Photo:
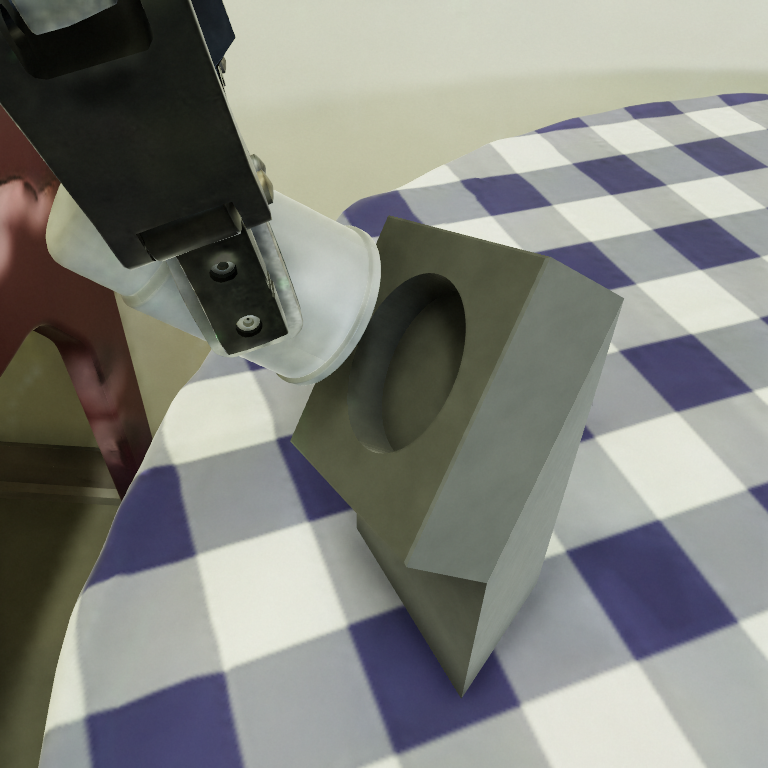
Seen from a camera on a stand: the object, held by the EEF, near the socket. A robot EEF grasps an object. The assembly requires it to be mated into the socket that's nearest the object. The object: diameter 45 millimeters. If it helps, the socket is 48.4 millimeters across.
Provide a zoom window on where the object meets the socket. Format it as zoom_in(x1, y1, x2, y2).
zoom_in(240, 160, 630, 550)
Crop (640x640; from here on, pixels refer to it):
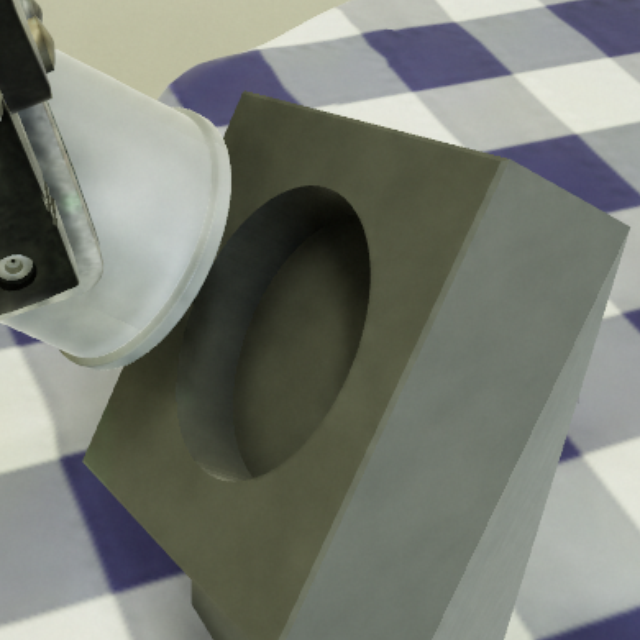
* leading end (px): [139, 240]
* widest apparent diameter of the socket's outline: 310 px
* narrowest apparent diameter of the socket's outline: 170 px
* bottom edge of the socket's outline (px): [207, 473]
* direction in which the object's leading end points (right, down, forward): [0.73, 0.31, 0.61]
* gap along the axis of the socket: 16 mm
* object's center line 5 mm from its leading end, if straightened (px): [113, 230]
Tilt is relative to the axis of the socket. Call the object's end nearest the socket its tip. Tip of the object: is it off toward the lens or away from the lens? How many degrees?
Away from the lens, 5°
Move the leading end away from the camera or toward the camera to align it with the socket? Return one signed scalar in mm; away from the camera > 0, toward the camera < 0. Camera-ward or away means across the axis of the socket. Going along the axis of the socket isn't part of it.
-20
